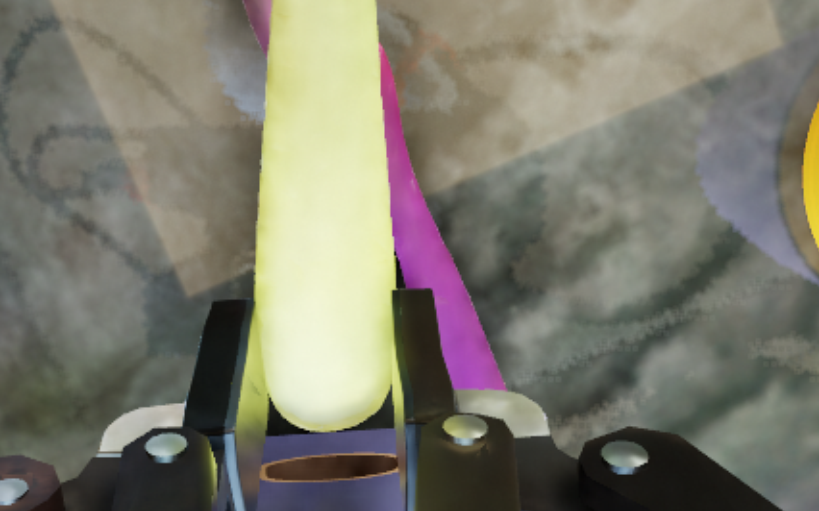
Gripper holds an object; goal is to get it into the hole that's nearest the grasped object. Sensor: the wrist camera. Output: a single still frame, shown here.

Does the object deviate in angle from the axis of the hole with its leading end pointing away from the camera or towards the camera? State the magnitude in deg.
towards, 10°
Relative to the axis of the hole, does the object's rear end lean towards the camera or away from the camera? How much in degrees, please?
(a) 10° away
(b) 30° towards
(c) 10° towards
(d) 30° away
a
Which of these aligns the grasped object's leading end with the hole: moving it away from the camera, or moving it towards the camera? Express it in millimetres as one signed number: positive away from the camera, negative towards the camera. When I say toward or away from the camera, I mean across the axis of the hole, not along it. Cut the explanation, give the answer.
0.6
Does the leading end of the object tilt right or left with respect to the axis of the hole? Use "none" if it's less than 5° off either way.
none
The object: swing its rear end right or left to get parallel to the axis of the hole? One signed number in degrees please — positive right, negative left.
1
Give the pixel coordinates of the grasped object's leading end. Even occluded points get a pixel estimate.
[330, 429]
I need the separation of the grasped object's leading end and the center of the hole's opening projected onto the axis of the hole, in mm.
10.5 mm
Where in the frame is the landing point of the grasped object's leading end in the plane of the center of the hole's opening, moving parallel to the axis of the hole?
[331, 470]
